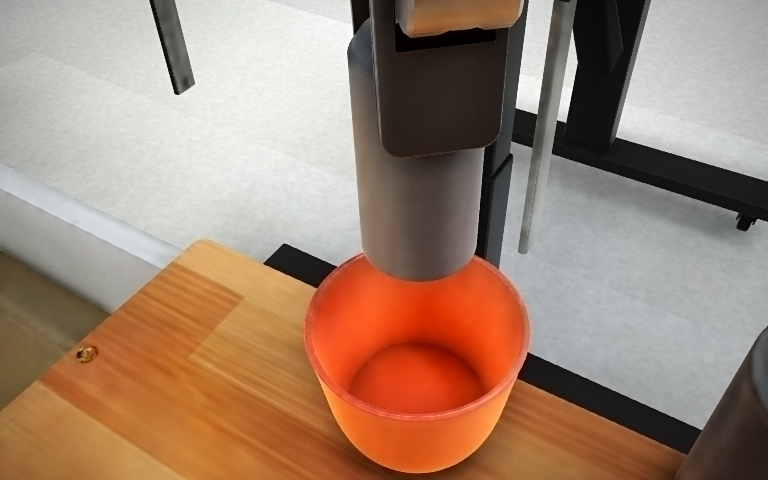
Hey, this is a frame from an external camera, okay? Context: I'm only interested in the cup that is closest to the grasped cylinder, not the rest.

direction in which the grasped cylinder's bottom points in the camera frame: [0.04, 0.72, 0.69]

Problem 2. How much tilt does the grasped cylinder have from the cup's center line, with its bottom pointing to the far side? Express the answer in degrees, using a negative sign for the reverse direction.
-1
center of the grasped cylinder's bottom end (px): (418, 241)

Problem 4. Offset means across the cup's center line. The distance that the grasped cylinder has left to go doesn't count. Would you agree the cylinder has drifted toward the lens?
No
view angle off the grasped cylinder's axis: 46°
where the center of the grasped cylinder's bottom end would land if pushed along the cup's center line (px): (418, 295)
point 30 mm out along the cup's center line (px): (416, 236)
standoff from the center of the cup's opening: 20.3 mm
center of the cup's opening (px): (416, 319)
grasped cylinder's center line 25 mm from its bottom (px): (419, 159)
